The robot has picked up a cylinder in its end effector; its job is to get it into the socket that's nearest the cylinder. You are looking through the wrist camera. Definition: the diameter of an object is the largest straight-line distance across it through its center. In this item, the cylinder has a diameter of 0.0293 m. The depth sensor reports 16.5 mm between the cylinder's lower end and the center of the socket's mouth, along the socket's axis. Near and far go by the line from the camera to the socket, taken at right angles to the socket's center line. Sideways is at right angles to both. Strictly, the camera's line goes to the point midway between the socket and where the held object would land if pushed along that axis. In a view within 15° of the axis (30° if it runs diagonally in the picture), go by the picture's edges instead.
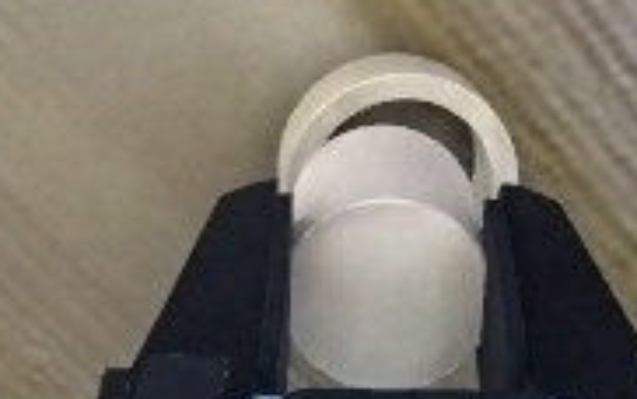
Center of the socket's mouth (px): (401, 190)
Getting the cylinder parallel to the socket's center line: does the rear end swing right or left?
Right
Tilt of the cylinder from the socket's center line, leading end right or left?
Right
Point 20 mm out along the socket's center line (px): (421, 234)
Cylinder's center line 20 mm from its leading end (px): (384, 265)
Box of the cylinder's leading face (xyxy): [291, 124, 473, 293]
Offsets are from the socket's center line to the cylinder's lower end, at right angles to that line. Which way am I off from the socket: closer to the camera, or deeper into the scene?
Closer to the camera.
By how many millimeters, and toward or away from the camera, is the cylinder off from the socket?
4.6 mm toward the camera.
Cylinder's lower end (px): (381, 212)
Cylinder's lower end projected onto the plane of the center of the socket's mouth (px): (369, 177)
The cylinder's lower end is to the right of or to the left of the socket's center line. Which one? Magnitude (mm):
4.4 mm left
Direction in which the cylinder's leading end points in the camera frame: [0.01, -0.41, 0.91]
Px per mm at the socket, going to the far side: 5.3
